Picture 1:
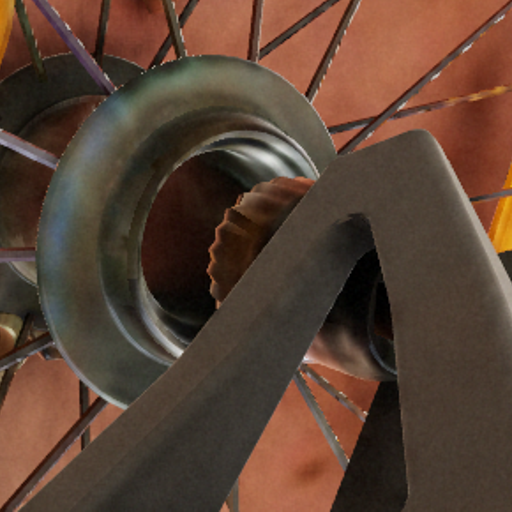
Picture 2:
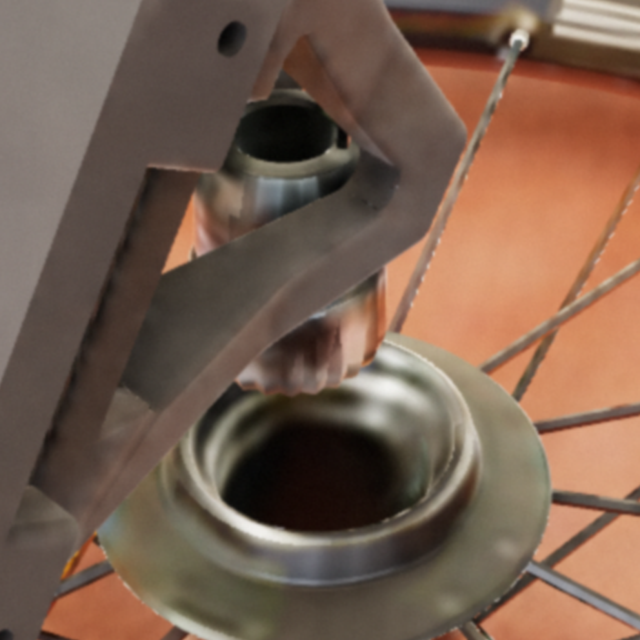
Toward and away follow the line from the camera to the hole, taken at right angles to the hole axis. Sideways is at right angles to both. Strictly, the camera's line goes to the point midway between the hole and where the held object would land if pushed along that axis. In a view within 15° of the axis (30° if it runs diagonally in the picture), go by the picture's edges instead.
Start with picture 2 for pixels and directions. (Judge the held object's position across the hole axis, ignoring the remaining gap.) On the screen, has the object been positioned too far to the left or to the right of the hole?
It has been positioned too far to the left.
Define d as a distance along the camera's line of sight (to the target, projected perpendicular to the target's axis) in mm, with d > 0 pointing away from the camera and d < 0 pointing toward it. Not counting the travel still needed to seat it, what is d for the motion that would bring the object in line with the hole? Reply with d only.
-1.3
